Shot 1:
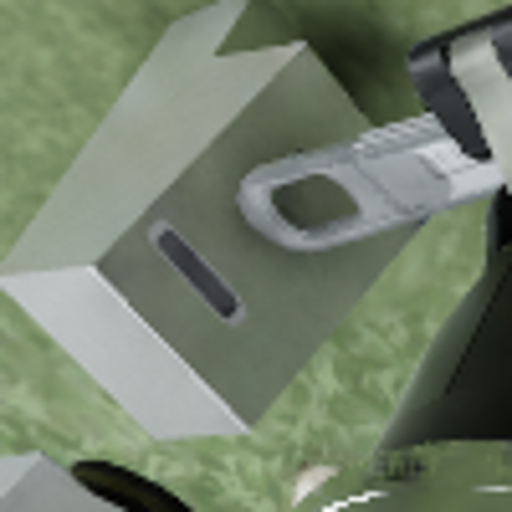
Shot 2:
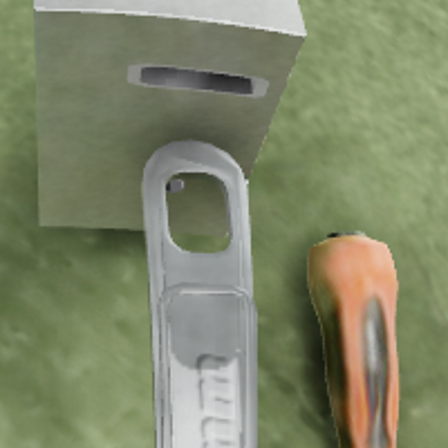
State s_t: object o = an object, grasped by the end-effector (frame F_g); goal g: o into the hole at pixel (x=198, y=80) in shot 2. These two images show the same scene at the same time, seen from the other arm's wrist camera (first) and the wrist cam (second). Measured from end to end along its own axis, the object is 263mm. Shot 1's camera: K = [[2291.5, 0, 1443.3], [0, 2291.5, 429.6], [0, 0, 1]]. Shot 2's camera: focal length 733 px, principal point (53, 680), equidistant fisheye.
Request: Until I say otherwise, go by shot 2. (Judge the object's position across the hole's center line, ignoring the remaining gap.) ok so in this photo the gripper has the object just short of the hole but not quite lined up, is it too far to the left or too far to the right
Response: too far to the left
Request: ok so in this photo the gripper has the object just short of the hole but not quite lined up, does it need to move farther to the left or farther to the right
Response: farther to the right
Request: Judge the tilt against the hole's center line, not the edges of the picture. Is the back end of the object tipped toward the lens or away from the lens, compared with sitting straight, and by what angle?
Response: Away from the lens, 11°
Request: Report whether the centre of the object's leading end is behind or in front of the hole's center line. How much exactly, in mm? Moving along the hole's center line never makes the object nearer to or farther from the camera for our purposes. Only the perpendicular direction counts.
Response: 17.5 mm behind
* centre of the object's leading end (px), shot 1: (254, 220)
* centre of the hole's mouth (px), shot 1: (198, 274)
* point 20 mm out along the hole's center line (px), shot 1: (255, 267)
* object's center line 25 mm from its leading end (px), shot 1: (334, 196)
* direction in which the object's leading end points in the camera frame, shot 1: [-0.93, 0.20, 0.32]
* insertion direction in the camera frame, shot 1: [-0.90, 0.04, 0.43]
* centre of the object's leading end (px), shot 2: (190, 143)
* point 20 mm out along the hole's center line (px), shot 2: (205, 141)
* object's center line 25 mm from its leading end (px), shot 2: (197, 233)
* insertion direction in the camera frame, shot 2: [0.02, -1.00, 0.00]
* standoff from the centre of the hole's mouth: 4.7 mm
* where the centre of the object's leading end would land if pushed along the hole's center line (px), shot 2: (189, 129)
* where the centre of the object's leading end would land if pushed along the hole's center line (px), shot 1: (241, 222)
